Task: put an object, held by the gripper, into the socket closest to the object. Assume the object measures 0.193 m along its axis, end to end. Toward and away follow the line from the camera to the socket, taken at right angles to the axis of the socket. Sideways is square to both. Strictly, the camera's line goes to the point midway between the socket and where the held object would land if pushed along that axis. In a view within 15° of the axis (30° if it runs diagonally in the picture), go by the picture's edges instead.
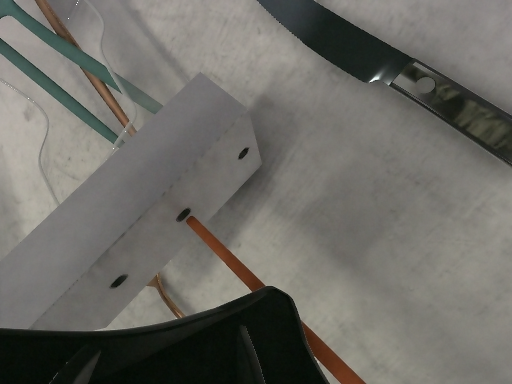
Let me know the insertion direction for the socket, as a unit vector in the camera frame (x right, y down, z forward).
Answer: [-0.73, -0.63, 0.28]

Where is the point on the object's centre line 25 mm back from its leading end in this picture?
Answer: (225, 255)

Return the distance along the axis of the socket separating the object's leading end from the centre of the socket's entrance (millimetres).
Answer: 2 mm

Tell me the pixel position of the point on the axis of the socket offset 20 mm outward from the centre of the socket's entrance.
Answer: (212, 243)

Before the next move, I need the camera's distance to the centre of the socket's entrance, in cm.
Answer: 15.0 cm

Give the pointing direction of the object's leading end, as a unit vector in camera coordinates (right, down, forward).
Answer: [-0.72, -0.63, 0.29]

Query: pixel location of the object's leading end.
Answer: (189, 218)

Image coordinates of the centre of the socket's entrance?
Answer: (183, 215)

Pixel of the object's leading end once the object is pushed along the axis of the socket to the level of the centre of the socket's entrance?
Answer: (186, 215)

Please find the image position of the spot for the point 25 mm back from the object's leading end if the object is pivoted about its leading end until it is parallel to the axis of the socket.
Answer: (225, 254)
